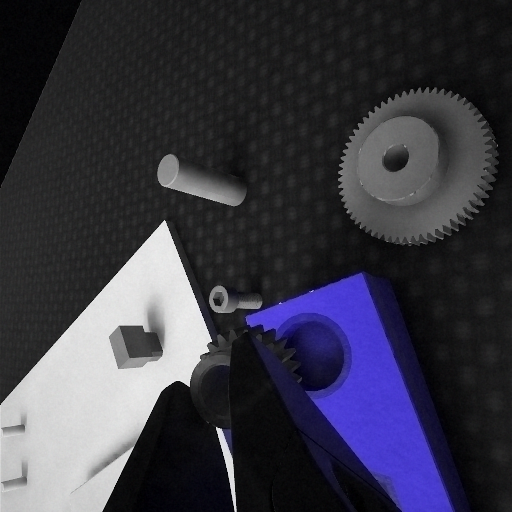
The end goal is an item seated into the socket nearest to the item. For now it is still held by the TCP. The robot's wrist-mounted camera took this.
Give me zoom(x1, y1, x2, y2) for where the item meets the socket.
zoom(160, 220, 410, 470)
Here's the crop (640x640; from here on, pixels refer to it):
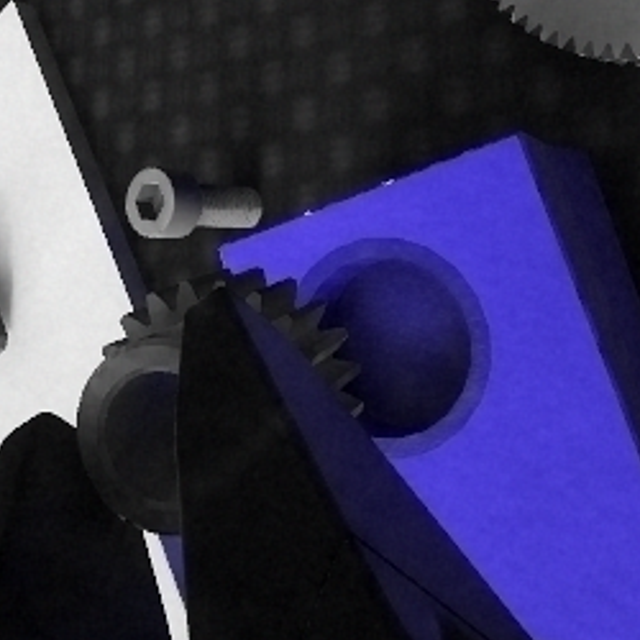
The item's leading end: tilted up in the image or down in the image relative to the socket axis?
Up
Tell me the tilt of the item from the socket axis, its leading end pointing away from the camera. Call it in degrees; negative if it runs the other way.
2
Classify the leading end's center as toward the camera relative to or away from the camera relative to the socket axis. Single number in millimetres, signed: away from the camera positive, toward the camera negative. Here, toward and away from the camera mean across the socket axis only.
-4.3
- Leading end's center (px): [248, 384]
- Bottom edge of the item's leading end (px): [279, 502]
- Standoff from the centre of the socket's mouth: 57.1 mm
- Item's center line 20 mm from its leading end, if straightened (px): [148, 408]
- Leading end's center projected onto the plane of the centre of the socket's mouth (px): [412, 345]
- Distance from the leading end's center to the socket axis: 4.4 mm
